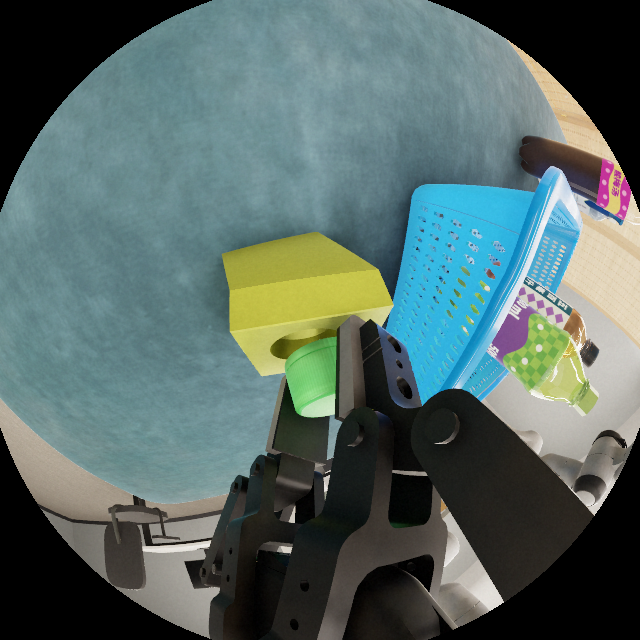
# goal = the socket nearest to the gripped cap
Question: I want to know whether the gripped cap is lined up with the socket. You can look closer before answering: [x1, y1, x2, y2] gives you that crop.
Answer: [220, 220, 430, 430]
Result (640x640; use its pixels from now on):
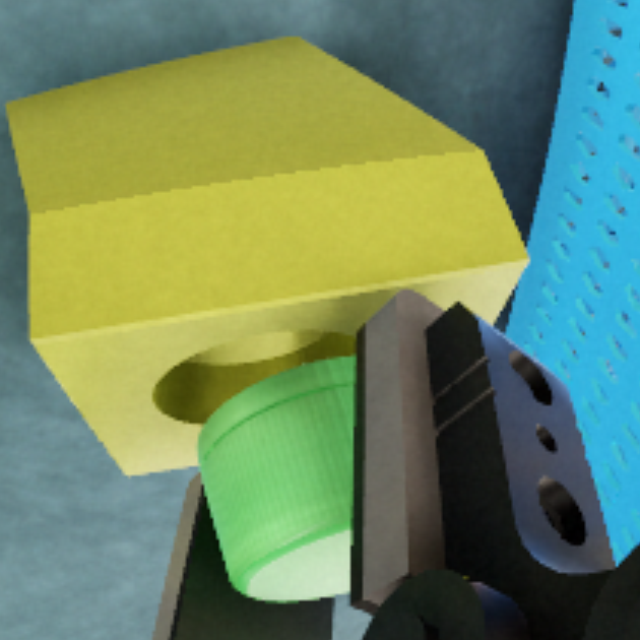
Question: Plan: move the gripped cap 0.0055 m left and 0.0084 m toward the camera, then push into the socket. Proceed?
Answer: Not yet. That move goes the wrong way. Swing the gripped cap's rear end 3.4° left and 9.0° away from the camera, pivoting on its leading end. Move the gripped cap 0.0055 m left and 0.0084 m away from the camera. Then guide it straight in.
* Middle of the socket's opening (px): (265, 384)
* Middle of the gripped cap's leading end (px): (316, 426)
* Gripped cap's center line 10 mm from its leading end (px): (338, 497)
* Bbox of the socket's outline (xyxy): [152, 330, 375, 426]
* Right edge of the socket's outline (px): (376, 361)
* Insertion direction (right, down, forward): [-0.20, -0.86, 0.47]
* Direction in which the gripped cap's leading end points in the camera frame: [-0.25, -0.76, 0.59]
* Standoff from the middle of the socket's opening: 0.0104 m
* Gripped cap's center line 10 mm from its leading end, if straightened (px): (334, 502)
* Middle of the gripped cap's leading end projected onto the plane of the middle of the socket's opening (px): (300, 352)
